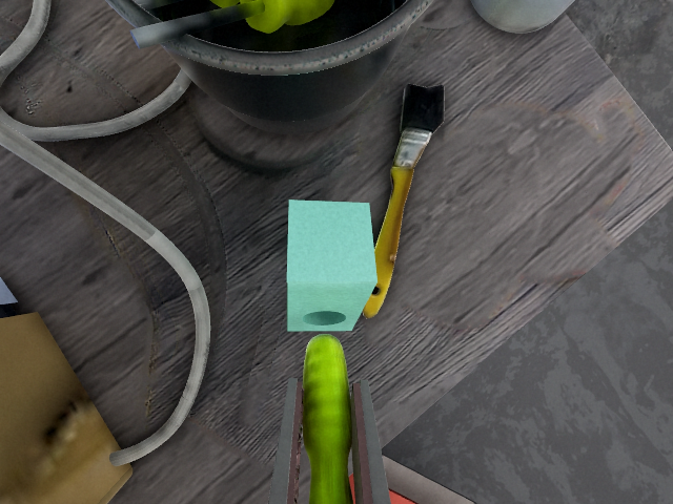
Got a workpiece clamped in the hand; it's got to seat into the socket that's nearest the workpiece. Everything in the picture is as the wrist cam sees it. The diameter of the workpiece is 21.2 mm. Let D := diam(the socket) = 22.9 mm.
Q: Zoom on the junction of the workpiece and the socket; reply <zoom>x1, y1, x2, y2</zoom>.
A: <zoom>180, 244, 440, 504</zoom>
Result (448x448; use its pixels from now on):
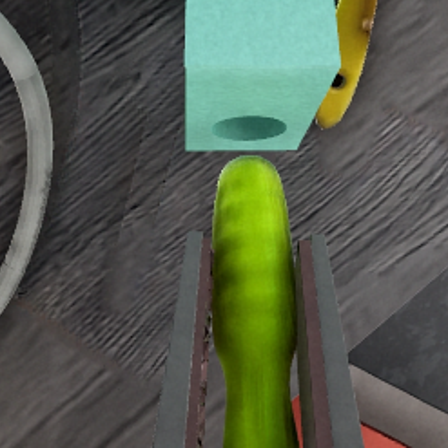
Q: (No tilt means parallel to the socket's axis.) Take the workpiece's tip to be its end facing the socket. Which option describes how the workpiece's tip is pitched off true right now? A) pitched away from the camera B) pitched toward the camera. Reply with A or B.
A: A
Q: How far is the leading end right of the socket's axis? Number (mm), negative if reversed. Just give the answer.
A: -0.4
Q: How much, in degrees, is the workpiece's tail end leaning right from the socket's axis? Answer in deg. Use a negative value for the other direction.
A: 1
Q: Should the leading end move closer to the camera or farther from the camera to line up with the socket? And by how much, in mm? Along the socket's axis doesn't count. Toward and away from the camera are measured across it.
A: Farther, 3.0 mm
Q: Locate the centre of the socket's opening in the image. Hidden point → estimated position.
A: [248, 129]
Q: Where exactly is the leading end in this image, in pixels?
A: [248, 163]
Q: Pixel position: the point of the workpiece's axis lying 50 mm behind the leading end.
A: [256, 353]
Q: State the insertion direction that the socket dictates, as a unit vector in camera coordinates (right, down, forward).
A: [-0.04, -0.88, 0.48]
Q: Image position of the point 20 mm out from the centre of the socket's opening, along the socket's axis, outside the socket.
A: [250, 196]
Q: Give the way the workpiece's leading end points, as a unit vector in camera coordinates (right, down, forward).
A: [-0.06, -0.72, 0.69]
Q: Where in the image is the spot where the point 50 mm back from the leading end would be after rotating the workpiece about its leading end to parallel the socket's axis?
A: [253, 361]
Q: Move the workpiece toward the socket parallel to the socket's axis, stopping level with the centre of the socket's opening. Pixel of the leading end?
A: [247, 125]
